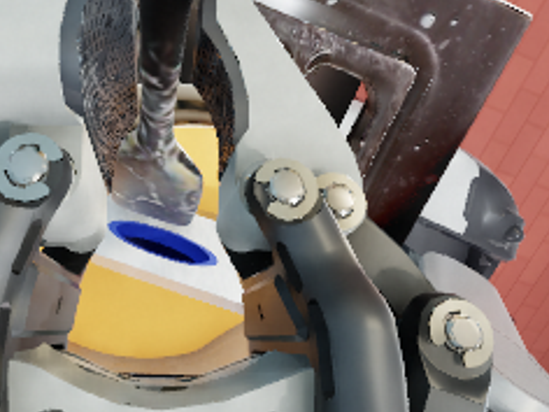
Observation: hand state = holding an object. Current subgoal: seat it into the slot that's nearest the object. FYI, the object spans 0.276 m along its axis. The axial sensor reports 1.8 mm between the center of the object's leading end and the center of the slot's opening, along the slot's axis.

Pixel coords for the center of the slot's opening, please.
(162, 243)
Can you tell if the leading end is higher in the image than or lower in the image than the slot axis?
higher
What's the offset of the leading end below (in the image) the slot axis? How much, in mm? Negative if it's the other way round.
-11.2
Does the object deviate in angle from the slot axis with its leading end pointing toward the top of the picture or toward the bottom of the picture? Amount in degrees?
down, 10°
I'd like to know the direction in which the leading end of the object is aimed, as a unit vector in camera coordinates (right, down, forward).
[-0.06, 0.50, 0.86]
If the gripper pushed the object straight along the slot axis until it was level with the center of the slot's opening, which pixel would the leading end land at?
(149, 218)
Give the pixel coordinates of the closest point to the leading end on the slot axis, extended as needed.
(163, 242)
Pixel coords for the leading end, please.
(149, 217)
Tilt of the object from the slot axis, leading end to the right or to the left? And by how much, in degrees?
right, 2°
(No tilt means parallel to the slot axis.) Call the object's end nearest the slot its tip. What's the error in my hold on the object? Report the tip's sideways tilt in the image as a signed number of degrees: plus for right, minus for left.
2°
